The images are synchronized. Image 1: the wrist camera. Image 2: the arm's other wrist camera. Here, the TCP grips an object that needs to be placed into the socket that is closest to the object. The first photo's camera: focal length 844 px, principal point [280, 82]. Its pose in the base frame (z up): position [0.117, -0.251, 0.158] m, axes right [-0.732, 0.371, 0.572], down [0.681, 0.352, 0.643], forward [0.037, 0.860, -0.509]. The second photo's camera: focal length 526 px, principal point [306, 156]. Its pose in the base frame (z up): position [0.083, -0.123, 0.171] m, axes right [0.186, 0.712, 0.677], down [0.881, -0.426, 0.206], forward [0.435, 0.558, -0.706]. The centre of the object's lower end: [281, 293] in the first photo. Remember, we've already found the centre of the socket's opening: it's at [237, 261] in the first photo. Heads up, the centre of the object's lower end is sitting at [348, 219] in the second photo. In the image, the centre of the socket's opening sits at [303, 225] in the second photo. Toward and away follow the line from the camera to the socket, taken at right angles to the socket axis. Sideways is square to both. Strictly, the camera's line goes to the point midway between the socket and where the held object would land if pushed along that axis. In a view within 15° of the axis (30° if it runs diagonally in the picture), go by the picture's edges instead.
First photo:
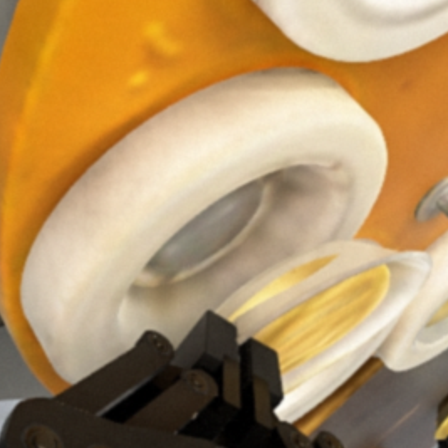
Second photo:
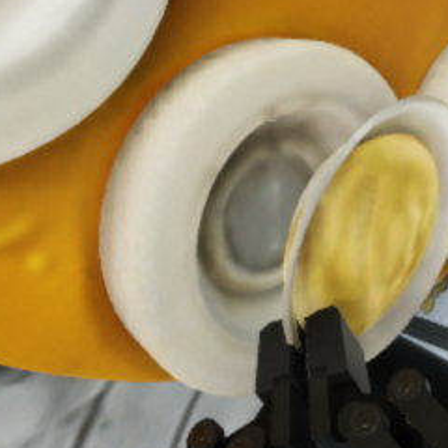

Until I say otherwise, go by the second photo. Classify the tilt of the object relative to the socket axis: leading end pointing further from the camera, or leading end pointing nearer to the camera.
Nearer
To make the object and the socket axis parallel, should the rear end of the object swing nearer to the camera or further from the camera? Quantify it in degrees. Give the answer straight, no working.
Nearer, 6 degrees
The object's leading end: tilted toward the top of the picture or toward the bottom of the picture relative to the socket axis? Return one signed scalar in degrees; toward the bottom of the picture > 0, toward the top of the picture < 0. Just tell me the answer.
-4
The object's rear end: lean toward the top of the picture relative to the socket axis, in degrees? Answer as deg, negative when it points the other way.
-4
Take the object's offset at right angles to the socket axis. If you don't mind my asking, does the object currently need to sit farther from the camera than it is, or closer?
closer
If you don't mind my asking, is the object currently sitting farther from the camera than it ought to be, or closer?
farther
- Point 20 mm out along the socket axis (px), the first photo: [280, 321]
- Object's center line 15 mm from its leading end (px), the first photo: [310, 343]
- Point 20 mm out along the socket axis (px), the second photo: [355, 248]
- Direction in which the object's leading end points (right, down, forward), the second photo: [-0.71, -0.30, 0.64]
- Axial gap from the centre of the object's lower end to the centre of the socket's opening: 13 mm
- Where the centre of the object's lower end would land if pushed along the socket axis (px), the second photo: [316, 206]
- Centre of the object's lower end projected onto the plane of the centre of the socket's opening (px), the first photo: [255, 257]
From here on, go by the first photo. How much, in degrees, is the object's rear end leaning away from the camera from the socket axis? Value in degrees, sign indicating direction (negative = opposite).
3
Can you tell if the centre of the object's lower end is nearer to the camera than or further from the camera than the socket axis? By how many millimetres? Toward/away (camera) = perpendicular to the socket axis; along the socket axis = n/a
Further, 5 mm
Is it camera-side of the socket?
No.
